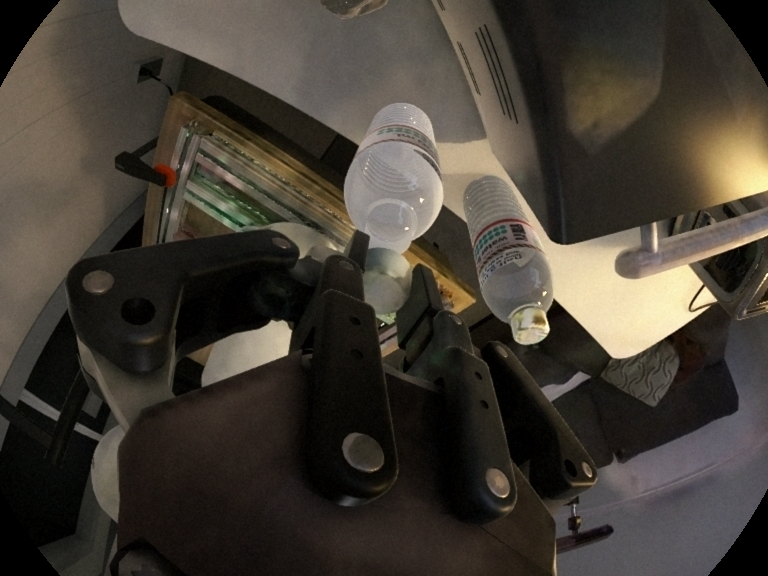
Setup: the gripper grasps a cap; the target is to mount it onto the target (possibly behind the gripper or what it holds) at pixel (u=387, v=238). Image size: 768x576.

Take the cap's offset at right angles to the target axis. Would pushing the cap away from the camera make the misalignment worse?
Yes
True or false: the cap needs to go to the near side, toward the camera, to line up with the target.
True
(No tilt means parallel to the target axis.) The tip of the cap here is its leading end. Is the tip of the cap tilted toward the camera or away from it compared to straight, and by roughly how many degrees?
Away from the camera, 5°
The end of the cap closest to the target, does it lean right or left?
It leans right.
